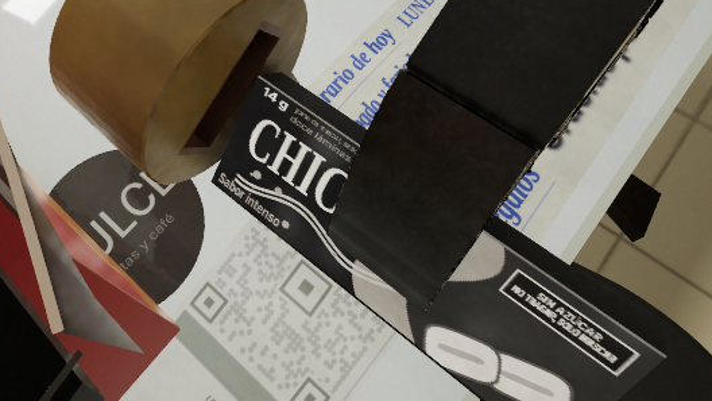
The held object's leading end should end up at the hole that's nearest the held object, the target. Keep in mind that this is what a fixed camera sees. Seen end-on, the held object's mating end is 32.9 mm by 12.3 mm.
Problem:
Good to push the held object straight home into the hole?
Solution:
No. Tilt the held object's rear end 3° farther from the camera, pivoting on its leading end. Roll it 11° clockwise, as seen from its rear end. Move the held object 4.9 mm up in the image and 16.1 mm closer to the camera. Then guide it straight in.

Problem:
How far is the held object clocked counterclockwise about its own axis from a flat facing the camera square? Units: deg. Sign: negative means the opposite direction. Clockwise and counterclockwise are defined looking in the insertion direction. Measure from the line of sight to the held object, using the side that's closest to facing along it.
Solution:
25

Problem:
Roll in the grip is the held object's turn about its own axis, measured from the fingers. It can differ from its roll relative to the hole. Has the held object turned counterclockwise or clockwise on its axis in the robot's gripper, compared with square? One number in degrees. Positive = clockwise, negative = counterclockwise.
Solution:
-9
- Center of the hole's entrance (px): [232, 92]
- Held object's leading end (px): [244, 125]
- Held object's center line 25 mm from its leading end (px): [317, 180]
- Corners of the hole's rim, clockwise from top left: [259, 29], [280, 37], [209, 147], [183, 147]
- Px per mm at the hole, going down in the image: 4.1
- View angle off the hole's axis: 66°
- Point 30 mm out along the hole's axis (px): [328, 167]
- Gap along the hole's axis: 1.7 mm
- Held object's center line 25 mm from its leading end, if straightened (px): [316, 183]
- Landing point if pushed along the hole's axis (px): [239, 122]
